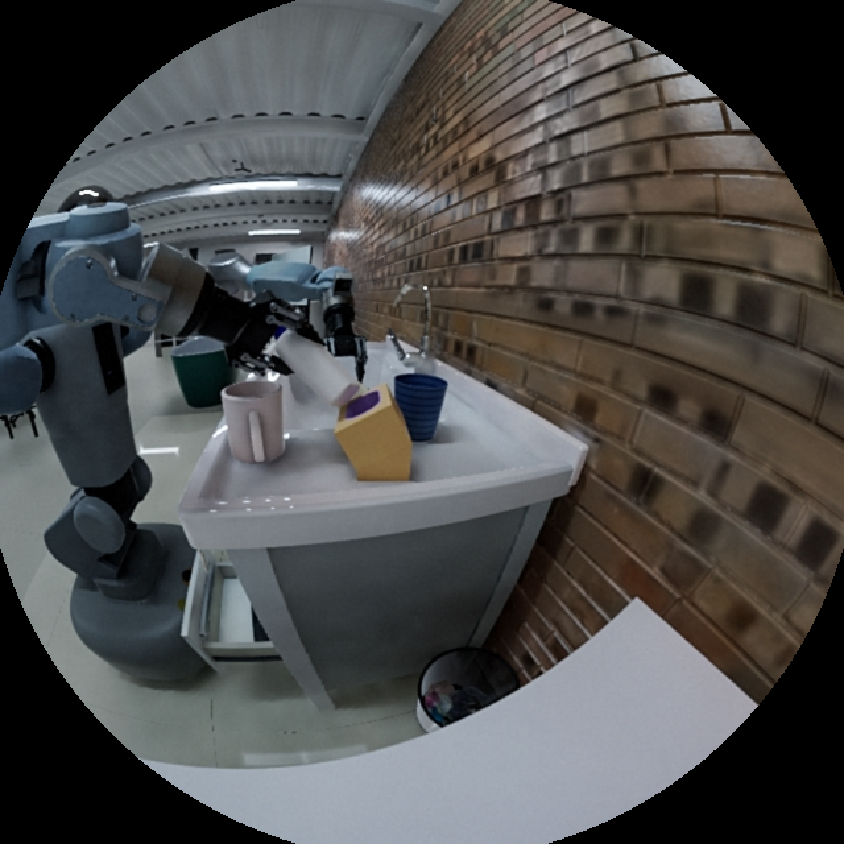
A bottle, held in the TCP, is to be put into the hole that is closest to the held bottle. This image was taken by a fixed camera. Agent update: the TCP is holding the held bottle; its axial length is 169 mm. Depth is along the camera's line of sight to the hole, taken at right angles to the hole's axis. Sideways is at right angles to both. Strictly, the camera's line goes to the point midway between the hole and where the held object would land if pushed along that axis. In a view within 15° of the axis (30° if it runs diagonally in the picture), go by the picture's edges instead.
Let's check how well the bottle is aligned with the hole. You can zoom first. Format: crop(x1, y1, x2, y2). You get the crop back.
crop(220, 250, 410, 440)
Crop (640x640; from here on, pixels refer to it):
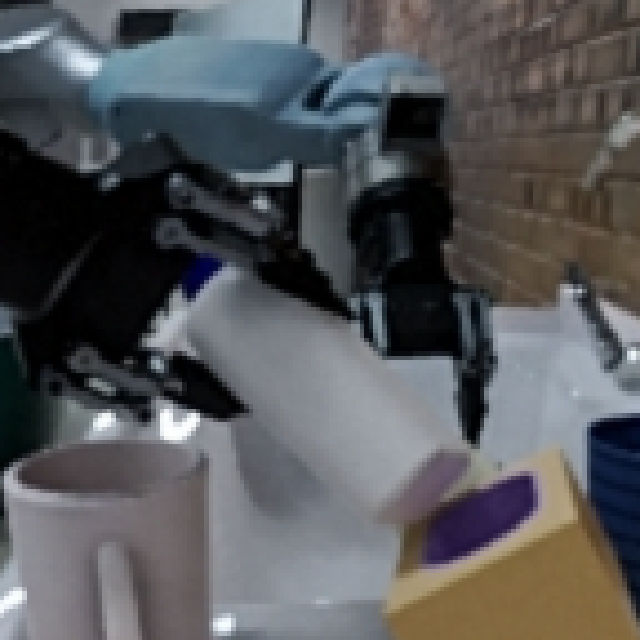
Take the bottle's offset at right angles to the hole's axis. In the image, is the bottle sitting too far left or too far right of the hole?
Left
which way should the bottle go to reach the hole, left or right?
right
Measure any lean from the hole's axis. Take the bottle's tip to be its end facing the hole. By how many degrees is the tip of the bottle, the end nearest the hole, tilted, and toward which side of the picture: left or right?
16° to the right
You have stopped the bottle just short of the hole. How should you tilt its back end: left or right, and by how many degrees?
Right, 16°
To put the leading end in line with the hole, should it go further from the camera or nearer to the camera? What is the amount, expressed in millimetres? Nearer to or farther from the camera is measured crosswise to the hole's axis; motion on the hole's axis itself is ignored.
Unclear from this view: probably between 25.0 mm nearer and 2.0 mm further. A closer look or another angle would help.
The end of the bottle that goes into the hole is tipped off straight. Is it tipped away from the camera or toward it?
toward
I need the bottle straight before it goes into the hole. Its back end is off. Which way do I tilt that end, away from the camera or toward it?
Toward the camera.
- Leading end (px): (428, 492)
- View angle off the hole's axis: 75°
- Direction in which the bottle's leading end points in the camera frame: [0.72, 0.69, 0.03]
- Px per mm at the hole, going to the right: 2.7
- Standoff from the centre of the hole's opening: 15.8 mm
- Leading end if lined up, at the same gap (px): (461, 479)
